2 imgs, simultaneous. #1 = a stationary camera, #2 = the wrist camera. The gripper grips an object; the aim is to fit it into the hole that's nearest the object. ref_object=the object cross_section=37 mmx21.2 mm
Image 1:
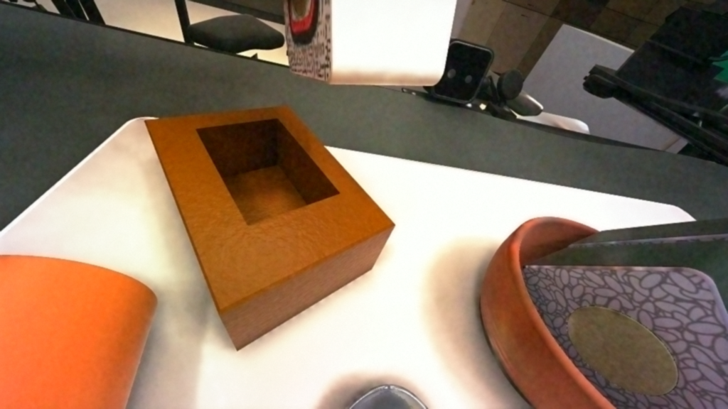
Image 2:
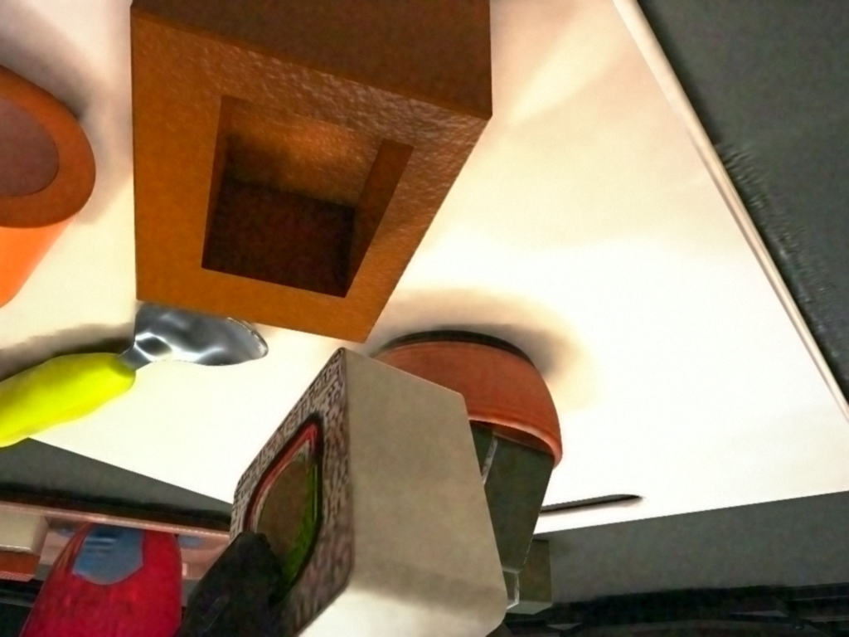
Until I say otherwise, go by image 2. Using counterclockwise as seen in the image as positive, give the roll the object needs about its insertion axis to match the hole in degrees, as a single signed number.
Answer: 16
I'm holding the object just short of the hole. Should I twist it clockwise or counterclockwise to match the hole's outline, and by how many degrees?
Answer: Counterclockwise, 16 degrees.
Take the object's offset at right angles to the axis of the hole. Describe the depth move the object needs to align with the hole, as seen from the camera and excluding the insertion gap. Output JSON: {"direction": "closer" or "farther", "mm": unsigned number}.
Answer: {"direction": "closer", "mm": 17}
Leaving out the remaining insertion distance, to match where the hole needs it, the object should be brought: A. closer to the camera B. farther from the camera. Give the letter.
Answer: A
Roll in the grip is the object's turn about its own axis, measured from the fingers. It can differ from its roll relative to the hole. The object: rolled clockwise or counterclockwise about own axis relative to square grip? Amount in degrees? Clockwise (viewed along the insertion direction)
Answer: 1 degree clockwise
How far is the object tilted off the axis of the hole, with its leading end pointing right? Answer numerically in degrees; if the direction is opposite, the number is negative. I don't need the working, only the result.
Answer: -5
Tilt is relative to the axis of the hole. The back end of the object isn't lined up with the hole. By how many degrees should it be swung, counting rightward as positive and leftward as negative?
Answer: -5°
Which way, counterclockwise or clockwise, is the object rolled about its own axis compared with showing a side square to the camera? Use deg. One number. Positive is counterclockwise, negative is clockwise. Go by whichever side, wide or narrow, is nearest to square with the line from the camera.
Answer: -31
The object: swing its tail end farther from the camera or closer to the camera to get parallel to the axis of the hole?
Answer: Farther
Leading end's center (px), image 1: (351, 79)
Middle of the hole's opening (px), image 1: (266, 160)
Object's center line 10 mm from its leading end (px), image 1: (352, 25)
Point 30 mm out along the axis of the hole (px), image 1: (260, 53)
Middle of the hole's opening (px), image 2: (294, 214)
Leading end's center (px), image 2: (344, 436)
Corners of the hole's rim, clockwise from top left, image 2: (221, 93), (415, 146), (345, 298), (200, 268)
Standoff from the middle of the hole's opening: 30 mm
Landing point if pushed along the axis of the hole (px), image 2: (359, 281)
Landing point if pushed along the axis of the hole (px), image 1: (331, 178)
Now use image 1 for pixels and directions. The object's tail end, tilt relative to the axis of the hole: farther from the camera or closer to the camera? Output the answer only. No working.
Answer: Farther
